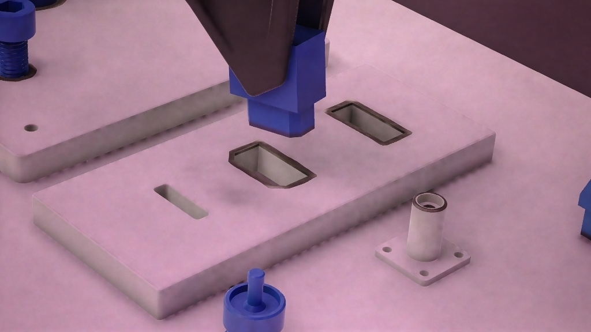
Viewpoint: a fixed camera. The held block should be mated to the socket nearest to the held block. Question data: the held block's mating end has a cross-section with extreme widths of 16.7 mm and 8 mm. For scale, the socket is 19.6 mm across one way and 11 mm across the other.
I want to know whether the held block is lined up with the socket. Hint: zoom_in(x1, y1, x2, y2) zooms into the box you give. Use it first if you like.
zoom_in(200, 60, 360, 220)
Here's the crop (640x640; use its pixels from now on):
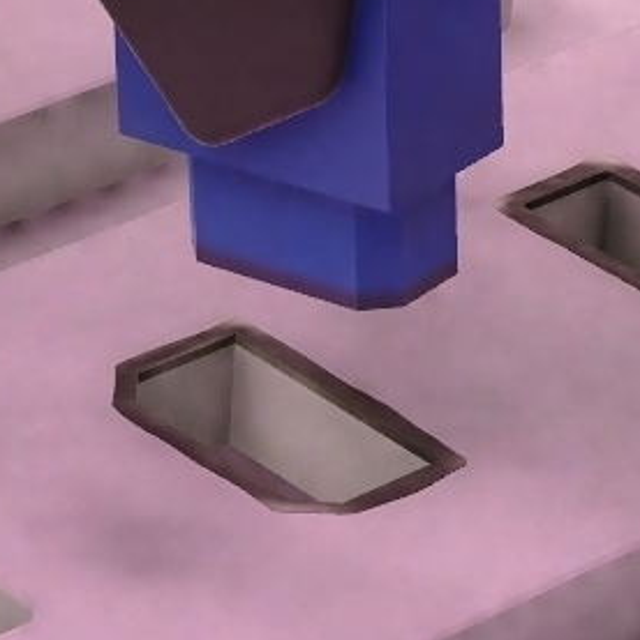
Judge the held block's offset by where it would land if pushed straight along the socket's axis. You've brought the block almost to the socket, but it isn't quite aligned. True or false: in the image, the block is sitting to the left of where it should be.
False
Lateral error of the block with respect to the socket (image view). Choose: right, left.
Right
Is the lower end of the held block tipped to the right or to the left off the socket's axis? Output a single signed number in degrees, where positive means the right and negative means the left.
5
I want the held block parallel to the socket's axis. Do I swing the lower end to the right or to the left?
left
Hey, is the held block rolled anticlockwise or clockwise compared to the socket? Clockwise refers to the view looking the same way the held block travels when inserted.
anticlockwise
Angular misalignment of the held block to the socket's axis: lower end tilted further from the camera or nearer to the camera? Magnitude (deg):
nearer, 4 degrees
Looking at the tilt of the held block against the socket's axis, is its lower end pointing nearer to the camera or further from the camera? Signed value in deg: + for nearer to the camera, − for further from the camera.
4
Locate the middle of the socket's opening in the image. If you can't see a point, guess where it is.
(273, 422)
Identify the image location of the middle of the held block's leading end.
(314, 264)
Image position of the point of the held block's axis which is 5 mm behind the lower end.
(312, 192)
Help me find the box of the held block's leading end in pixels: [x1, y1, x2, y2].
[193, 214, 457, 310]
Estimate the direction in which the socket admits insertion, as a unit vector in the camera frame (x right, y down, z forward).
[-0.06, 0.85, 0.52]
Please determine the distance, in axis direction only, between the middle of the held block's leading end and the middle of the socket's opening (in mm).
11.8 mm
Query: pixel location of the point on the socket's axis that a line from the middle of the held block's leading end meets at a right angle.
(284, 263)
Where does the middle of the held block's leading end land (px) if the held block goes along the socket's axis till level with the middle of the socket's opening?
(303, 422)
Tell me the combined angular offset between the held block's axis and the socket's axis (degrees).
7 degrees
